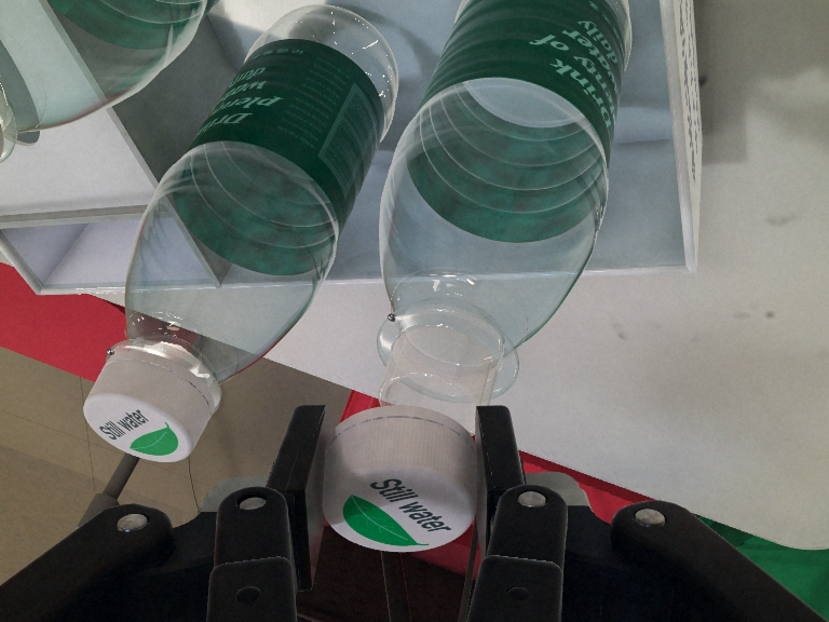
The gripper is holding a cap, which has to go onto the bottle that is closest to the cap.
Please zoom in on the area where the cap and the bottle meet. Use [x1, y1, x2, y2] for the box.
[280, 290, 540, 550]
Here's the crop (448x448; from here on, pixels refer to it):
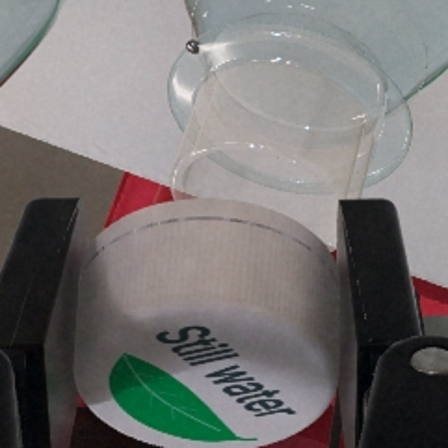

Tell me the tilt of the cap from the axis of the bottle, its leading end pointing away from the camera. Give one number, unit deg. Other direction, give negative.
7

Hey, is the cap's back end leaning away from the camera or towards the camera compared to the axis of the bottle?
towards

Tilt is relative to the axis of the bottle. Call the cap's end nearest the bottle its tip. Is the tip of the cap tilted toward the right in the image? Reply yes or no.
no

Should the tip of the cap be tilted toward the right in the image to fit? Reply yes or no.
yes

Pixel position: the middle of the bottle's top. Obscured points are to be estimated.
(260, 205)

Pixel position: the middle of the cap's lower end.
(209, 280)

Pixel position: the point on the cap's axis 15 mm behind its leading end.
(205, 383)

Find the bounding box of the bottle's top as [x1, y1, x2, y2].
[167, 143, 355, 262]

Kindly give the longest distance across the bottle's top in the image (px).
193 px

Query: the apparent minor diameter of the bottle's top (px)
110 px

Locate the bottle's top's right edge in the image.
(353, 235)

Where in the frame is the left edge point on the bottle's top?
(168, 176)

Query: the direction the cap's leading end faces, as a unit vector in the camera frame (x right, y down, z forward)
[0.02, -0.69, 0.72]

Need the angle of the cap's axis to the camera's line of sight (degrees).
53 degrees

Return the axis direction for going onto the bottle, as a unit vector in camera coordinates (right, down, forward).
[0.25, -0.72, 0.65]

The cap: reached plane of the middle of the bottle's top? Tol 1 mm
no

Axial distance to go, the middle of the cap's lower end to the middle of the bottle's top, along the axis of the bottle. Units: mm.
13 mm

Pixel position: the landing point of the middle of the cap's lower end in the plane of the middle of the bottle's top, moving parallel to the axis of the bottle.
(235, 198)
